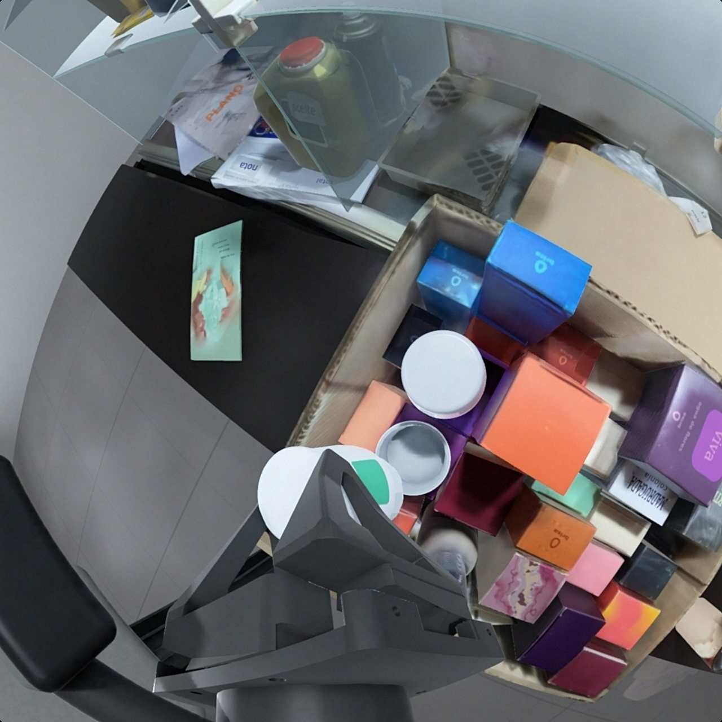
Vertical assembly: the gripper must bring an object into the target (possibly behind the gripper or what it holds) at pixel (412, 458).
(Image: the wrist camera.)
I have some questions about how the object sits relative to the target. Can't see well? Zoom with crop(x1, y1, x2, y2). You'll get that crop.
crop(240, 360, 470, 590)
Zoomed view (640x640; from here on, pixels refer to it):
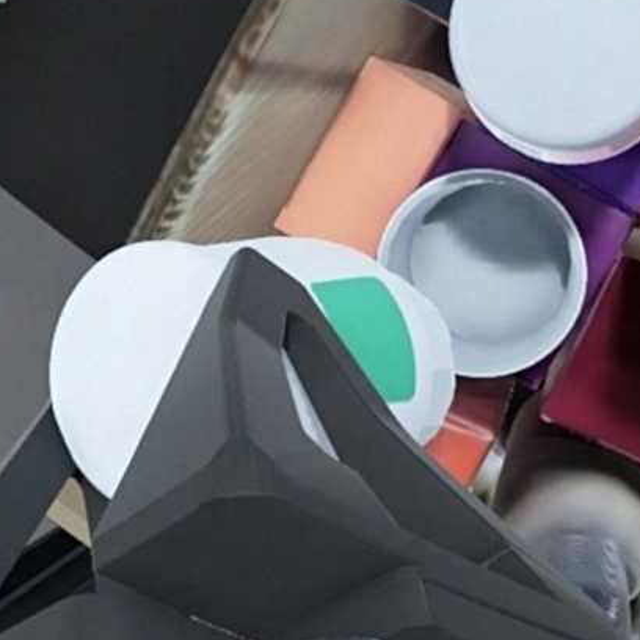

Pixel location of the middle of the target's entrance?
[479, 274]

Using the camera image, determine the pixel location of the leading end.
[360, 369]

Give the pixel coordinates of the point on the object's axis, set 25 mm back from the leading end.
[300, 373]

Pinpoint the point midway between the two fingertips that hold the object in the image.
[173, 342]

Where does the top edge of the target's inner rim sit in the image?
[480, 179]

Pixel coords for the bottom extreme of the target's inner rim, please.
[478, 367]

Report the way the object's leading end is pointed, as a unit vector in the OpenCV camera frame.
[0.50, 0.29, 0.82]

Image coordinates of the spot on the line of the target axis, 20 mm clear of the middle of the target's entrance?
[469, 287]

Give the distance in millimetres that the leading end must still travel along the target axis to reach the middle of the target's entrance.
Unclear when looking along the axis: probably 25 to 51 mm. A look from the side would settle it.

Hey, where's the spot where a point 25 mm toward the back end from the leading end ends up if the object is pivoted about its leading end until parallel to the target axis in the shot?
[329, 399]

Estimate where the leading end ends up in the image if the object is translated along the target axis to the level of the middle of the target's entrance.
[395, 335]

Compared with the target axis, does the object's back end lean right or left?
Left

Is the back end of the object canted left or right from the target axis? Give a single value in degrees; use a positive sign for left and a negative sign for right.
15.0

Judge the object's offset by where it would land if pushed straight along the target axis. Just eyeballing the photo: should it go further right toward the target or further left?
It should go further right.

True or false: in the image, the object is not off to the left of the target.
False

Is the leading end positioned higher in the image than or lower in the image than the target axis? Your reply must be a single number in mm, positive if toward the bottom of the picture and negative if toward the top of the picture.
16.5

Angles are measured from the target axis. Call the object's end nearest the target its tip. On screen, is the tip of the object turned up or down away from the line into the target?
down
